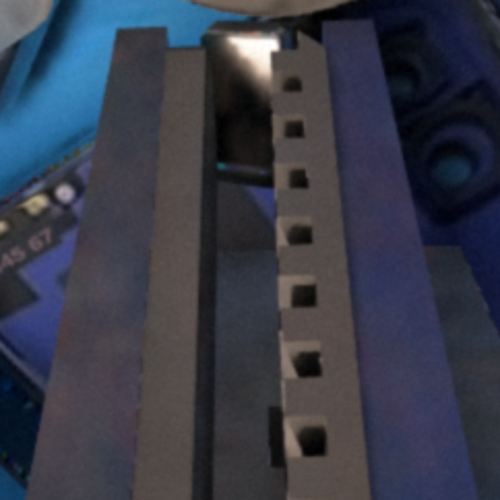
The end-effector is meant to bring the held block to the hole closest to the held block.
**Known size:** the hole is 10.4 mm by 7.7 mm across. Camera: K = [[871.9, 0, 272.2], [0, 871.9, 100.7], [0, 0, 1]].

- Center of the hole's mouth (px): (327, 434)
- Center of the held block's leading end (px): (251, 178)
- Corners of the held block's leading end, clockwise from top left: (219, 166), (294, 172), (285, 192), (207, 185)
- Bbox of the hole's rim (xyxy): [268, 403, 392, 468]
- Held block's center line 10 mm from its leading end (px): (248, 59)
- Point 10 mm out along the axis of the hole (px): (327, 338)
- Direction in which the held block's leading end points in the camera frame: [0.02, 0.94, 0.34]
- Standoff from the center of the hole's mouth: 24 mm
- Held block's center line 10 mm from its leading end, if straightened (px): (247, 59)
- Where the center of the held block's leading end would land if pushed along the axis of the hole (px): (260, 423)
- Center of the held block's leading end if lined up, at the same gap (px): (327, 185)
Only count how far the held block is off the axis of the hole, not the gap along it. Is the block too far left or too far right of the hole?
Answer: left
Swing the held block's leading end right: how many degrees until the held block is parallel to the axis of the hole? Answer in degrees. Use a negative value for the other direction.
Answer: 0
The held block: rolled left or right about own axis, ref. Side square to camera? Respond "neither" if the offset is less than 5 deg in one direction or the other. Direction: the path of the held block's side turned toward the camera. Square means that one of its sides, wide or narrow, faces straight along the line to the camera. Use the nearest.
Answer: Left
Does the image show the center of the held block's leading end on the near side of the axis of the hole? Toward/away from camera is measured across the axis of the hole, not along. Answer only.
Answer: No
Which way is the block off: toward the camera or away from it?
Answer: Away from the camera, 1 mm.
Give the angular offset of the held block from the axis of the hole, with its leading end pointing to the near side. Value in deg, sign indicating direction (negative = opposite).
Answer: 0
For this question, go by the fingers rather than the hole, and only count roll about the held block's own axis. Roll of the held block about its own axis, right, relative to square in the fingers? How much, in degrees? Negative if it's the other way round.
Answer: -13
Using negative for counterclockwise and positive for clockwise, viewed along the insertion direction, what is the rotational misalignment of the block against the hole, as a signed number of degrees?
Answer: +13°
